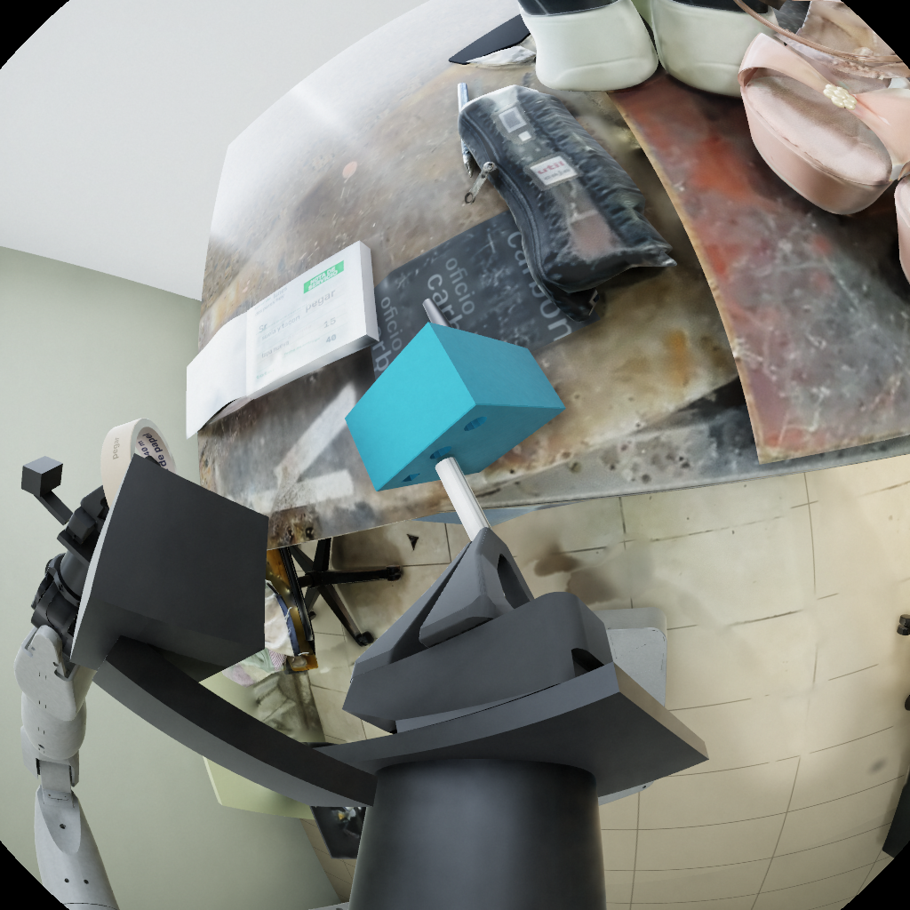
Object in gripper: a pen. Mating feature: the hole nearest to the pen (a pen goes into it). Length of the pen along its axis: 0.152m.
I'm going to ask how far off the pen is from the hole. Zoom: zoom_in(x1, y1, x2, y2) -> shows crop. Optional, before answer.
zoom_in(390, 420, 490, 520)
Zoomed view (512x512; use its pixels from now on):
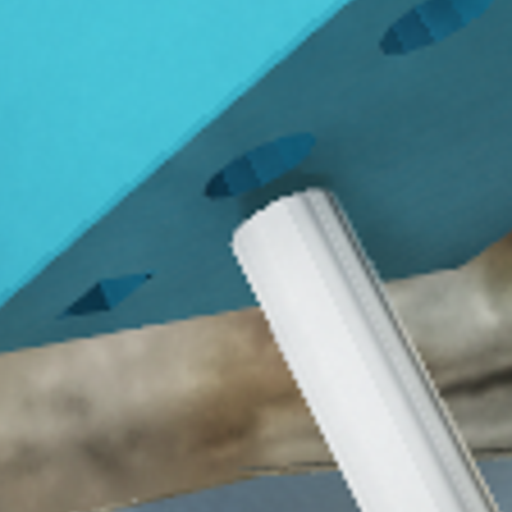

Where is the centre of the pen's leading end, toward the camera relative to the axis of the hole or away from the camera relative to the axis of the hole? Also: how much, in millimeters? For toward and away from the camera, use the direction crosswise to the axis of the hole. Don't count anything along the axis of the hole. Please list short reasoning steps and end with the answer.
Leading end at (284, 221), hole at (260, 166)
Gap along the axis ≈ 4.9 mm
Pushed straight in, it lands at (260, 173)
Its miss has a component of 6.2 px away from the camera
Scale that way ≈ 3.34 px/mm
Offset = 6.2 / 3.34 = 1.9 mm
Answer: away, 1.9 mm

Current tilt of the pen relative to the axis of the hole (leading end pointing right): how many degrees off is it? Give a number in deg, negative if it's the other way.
0

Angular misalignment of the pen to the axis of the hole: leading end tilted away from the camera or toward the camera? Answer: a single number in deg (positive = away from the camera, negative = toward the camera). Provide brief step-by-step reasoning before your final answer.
If it were straight, the pen would be seen about 75° from end-on
It's seen about 68° from end-on
Its back end leans 75 - 68 = 7° toward the camera, so its leading end points away from the camera
Answer: 7
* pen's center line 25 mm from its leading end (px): (410, 471)
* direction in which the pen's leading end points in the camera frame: [-0.43, -0.82, 0.38]
